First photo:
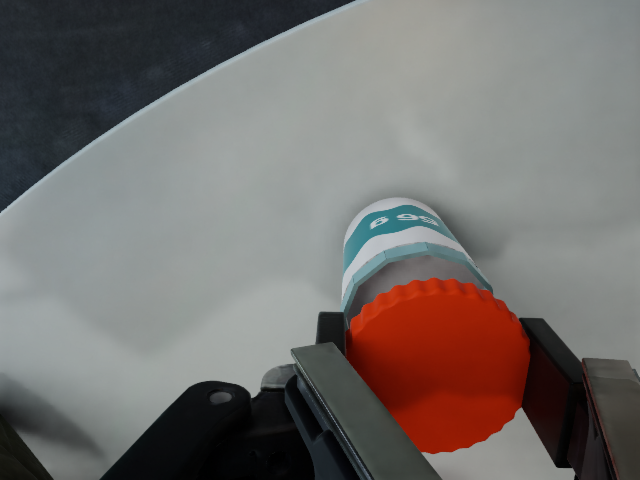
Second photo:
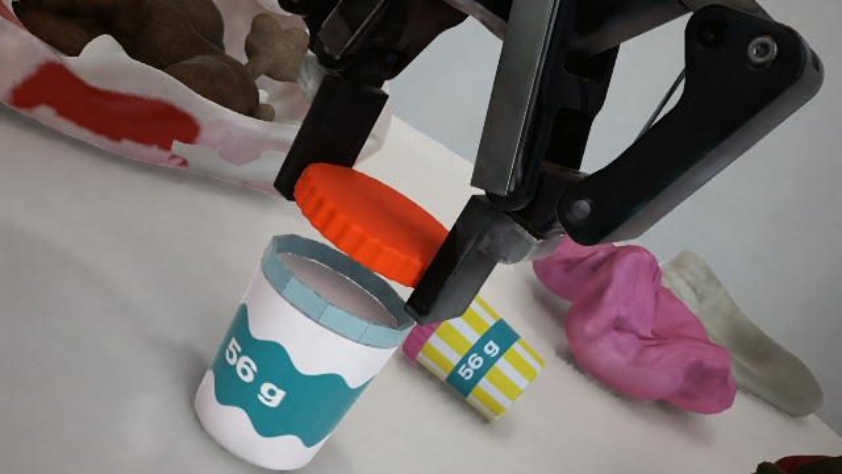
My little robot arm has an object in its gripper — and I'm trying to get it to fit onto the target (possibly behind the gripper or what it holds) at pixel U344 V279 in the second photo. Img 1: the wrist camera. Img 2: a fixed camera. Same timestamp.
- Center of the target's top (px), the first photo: [418, 320]
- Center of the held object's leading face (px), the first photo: [431, 361]
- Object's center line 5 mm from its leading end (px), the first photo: [434, 371]
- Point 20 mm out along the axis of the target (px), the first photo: [432, 362]
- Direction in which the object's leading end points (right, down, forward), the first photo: [0.02, -0.37, 0.93]
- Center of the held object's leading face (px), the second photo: [375, 236]
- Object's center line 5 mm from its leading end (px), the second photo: [384, 221]
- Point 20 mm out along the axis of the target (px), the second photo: [381, 219]
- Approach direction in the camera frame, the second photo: [-0.52, 0.82, 0.21]
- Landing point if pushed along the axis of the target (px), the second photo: [349, 277]
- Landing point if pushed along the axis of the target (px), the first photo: [422, 332]
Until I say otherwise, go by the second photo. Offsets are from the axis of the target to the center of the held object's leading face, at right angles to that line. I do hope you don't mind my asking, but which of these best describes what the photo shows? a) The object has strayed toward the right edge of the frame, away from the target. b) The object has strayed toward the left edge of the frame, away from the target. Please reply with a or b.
a
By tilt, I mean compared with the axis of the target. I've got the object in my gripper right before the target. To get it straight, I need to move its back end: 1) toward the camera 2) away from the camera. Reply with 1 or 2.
2
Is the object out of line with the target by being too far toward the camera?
No
